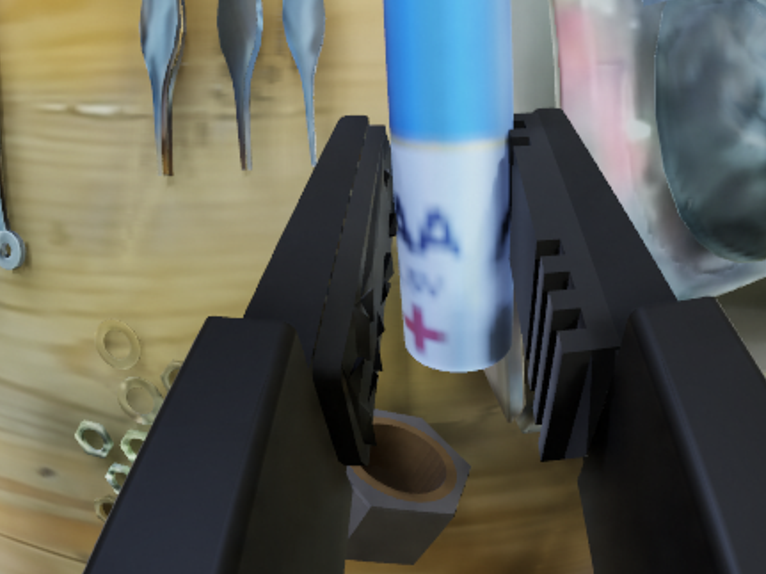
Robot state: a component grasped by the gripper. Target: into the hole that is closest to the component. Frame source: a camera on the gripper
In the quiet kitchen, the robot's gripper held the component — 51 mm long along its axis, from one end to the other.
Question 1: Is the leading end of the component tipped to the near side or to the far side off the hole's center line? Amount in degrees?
far side, 14 deg
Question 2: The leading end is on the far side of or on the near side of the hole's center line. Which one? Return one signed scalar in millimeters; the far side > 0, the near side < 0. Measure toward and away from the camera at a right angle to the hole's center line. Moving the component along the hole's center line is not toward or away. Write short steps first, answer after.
Leading end at (458, 346), hole at (399, 457)
Gap along the axis ≈ 30.1 mm
Pushed straight in, it lands at (378, 477)
Its miss has a component of 27.7 px to the near side
Scale that way ≈ 3.68 px/mm
Offset = 27.7 / 3.68 = 7.5 mm
Final answer: -7.5
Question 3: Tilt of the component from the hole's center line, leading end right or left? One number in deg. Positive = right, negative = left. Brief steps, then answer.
Leading end at (458, 346)
30 mm back along its center line: (452, 143)
If it were straight, that would be at (557, 159)
The difference has a component of 96.0 px left
At about 7.92 px/mm, that's 96.0 / 7.92 = 12.1 mm
Its back end leans asin(12.1 / 30) = 24° that way, so its leading end points right
Final answer: 24
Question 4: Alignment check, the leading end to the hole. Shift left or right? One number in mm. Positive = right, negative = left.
1.1
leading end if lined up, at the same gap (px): (476, 330)
